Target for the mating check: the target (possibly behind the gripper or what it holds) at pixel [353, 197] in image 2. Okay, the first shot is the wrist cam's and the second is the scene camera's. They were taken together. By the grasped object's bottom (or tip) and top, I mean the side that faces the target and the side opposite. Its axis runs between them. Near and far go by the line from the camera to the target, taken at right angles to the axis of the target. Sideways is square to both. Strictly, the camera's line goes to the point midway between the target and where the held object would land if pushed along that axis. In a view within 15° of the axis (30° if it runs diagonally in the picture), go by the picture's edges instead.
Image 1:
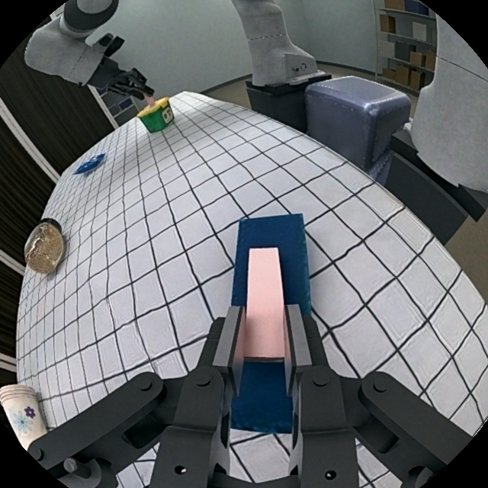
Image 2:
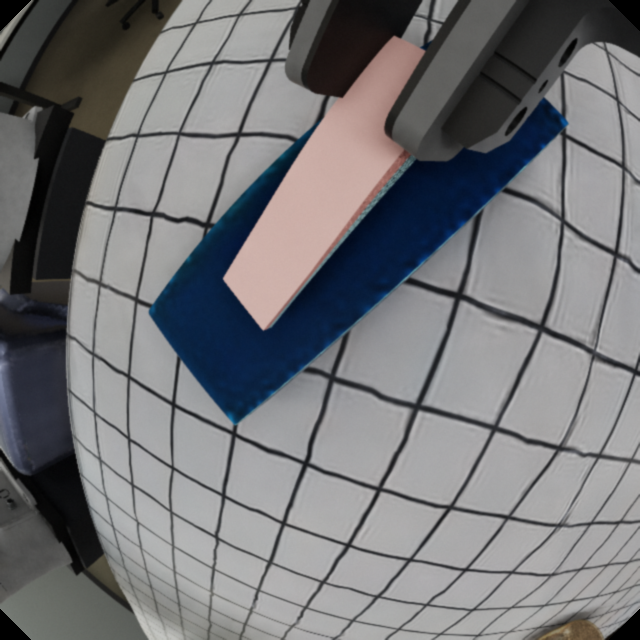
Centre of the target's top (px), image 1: [269, 312]
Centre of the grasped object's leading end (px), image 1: [264, 299]
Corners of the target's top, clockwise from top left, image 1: [238, 218], [303, 212], [308, 434], [218, 427]
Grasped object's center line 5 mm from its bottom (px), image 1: [264, 294]
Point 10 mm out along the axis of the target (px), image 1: [267, 308]
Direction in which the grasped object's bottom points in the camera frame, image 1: [0.12, 0.72, 0.68]
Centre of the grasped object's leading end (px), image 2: [336, 189]
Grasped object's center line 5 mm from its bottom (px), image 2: [326, 184]
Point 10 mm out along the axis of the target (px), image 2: [349, 185]
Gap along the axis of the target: 16.6 mm
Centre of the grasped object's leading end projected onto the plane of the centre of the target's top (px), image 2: [345, 207]
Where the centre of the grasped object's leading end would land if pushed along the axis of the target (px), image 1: [268, 306]

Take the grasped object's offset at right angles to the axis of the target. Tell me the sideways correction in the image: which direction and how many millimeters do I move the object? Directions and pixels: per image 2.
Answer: Right, 3.2 mm

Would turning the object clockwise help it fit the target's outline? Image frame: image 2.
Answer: Yes.

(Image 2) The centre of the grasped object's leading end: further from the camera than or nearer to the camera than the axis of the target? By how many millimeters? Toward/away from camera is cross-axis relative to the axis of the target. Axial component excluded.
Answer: 2.0 mm nearer

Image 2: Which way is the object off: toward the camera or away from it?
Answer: Toward the camera, 2.0 mm.

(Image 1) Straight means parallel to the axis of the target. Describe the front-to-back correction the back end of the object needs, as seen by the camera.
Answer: Leaning toward the camera

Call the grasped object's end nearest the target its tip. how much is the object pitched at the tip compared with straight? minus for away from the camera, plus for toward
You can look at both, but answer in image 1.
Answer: +9.5°
